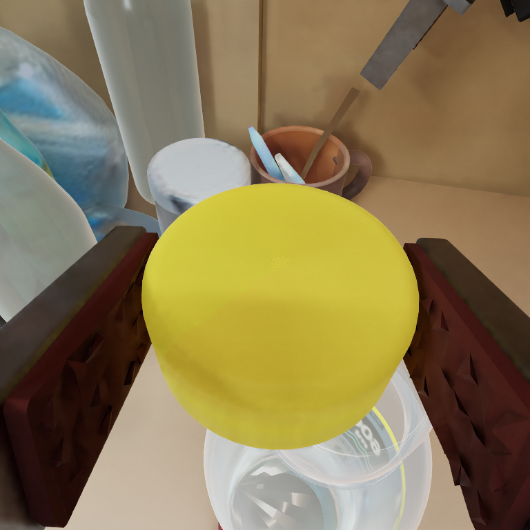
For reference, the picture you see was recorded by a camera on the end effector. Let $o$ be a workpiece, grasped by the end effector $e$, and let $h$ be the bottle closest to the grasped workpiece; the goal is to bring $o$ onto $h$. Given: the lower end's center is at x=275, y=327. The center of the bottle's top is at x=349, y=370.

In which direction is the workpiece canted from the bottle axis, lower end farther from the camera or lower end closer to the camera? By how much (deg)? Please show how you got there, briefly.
If it were straight, the workpiece would be seen about 30° from end-on
It's seen about 30° from end-on
Its top leans 30 - 30 = 0°
Answer: 0°
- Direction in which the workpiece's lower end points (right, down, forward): [-0.02, 0.63, 0.78]
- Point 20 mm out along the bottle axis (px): x=371, y=320
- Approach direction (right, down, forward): [-0.03, 0.62, 0.78]
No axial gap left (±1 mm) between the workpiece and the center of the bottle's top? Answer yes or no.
No
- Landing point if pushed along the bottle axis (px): x=271, y=369
